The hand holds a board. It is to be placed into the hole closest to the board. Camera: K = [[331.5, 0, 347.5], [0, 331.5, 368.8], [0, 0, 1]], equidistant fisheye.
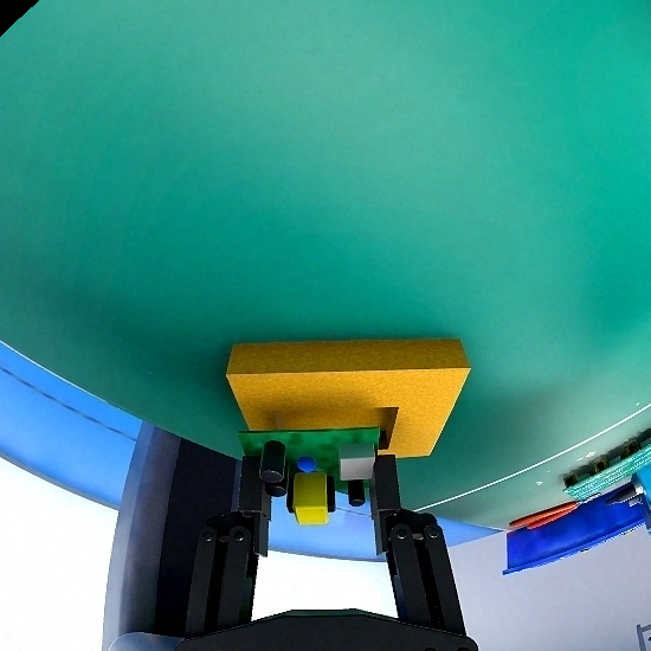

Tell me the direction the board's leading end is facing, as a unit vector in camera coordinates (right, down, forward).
[-0.06, -0.60, 0.80]
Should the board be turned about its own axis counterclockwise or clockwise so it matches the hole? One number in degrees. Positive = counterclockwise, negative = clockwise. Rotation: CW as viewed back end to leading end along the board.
0
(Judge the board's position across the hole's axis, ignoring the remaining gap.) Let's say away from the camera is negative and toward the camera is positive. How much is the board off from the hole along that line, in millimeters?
+11 mm
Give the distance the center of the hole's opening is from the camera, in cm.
14.2 cm
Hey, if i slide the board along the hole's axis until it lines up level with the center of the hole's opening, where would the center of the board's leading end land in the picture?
(312, 419)
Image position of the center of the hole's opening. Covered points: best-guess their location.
(336, 432)
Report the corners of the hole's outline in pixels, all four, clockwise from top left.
(272, 410), (399, 406), (388, 449), (286, 452)
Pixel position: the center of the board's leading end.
(311, 461)
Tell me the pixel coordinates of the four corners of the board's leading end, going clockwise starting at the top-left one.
(237, 430), (379, 425), (373, 484), (258, 488)
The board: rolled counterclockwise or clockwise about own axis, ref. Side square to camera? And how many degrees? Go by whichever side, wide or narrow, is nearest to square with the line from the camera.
5° counterclockwise
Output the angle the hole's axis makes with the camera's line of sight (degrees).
61
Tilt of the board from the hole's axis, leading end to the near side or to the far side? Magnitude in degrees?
13° to the far side
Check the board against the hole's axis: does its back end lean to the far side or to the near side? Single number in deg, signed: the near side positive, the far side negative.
13
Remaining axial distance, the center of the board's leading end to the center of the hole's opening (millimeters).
18 mm
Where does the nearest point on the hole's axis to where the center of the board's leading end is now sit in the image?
(337, 472)
